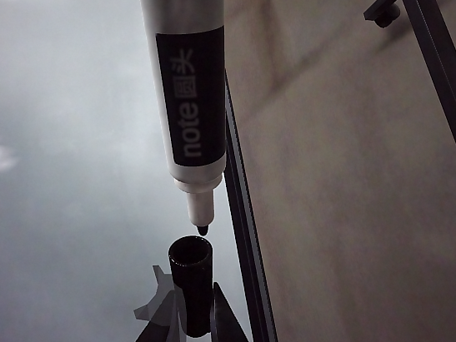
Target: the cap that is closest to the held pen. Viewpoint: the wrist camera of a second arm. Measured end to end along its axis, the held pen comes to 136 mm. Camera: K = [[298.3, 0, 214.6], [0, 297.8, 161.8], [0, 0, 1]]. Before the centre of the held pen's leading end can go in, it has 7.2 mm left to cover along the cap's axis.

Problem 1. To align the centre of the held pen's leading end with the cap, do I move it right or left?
Left
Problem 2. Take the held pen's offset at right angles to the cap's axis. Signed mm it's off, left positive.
-4.3 mm
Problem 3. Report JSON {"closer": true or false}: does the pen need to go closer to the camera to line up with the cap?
{"closer": false}
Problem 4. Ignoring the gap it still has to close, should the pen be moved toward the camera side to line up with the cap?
No
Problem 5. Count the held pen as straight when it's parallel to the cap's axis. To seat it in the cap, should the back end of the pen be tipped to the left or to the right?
right
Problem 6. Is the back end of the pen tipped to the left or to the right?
left
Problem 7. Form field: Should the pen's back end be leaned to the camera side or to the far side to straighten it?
The back end should be leaned 9.3° to the far side.
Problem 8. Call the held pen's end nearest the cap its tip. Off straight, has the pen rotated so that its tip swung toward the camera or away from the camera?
Away from the camera
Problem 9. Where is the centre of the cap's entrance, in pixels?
(190, 249)
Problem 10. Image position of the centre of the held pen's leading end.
(203, 234)
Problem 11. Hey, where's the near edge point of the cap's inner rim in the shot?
(190, 263)
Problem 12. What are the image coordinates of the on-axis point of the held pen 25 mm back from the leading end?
(197, 170)
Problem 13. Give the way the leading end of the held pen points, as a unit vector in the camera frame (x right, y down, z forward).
[0.04, 0.81, 0.59]
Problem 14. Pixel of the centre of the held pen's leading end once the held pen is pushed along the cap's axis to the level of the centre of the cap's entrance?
(204, 252)
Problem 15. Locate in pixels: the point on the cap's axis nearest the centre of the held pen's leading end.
(189, 232)
